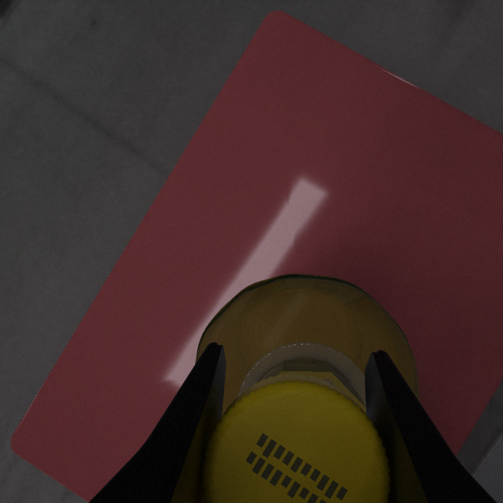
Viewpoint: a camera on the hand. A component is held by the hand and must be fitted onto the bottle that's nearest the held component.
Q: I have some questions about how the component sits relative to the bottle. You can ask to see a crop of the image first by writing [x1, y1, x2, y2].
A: [140, 213, 430, 503]
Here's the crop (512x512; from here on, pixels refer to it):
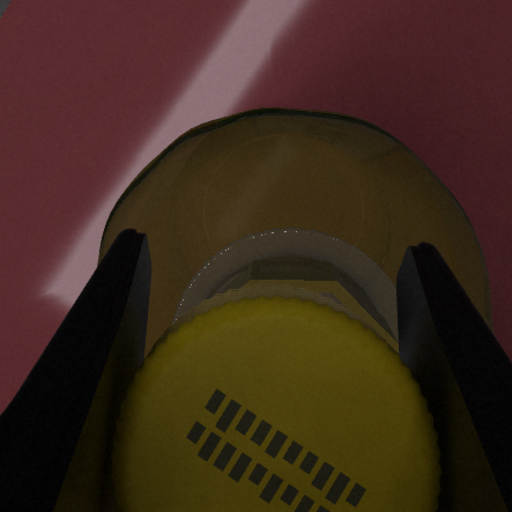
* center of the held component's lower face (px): [270, 428]
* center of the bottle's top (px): [293, 385]
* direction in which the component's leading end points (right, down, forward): [0.05, 0.16, 0.99]
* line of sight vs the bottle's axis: 14°
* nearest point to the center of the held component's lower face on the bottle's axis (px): [294, 400]
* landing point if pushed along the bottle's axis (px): [271, 412]

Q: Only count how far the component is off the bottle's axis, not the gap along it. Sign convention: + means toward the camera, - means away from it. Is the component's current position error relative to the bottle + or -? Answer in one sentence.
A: The error is -.

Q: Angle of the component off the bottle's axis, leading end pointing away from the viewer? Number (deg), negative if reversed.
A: 6

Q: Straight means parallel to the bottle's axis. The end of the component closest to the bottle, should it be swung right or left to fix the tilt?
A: It should be swung right.

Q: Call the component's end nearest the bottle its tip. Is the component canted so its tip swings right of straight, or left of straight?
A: Left
